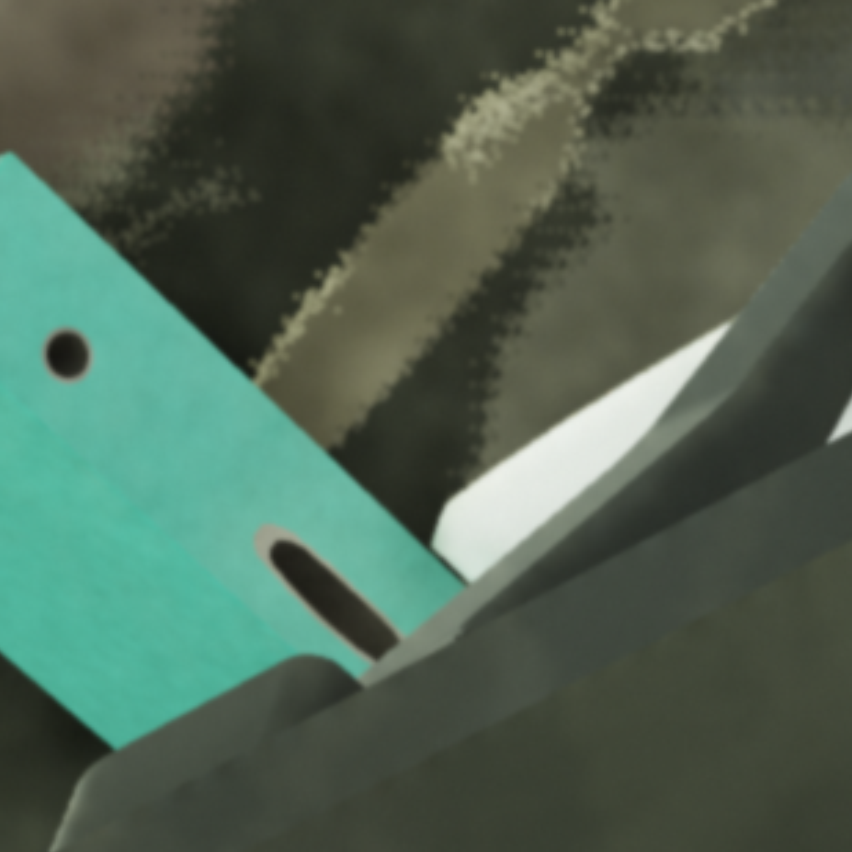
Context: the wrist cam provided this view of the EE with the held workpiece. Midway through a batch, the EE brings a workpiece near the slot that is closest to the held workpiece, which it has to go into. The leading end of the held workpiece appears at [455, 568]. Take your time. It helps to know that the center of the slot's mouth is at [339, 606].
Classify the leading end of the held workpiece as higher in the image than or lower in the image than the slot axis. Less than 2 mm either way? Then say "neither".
neither
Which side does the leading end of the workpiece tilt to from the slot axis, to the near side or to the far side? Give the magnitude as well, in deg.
14 degrees to the near side
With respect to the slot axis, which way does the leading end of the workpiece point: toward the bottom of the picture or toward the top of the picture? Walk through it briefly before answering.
Leading end at [455, 568]
10 mm back along its center line: [544, 517]
If it were straight, that would be at [533, 554]
The difference has a component of 35.1 px toward the top of the picture
At about 12.51 px/mm, that's 35.1 / 12.51 = 2.8 mm
Its tail end leans asin(2.8 / 10) = 16° that way, so its leading end points toward the bottom of the picture
=> Down
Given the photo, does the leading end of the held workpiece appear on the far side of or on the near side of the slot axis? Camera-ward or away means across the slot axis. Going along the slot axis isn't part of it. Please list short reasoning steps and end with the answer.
Leading end at [455, 568], slot at [339, 606]
Gap along the axis ≈ 2.9 mm
Pushed straight in, it lands at [433, 571]
Its miss has a component of 98.3 px to the far side
Scale that way ≈ 9.87 px/mm
Offset = 98.3 / 9.87 = 10.0 mm
=> Far side
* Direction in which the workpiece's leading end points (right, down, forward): [-0.79, 0.48, 0.38]
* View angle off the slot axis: 37 degrees
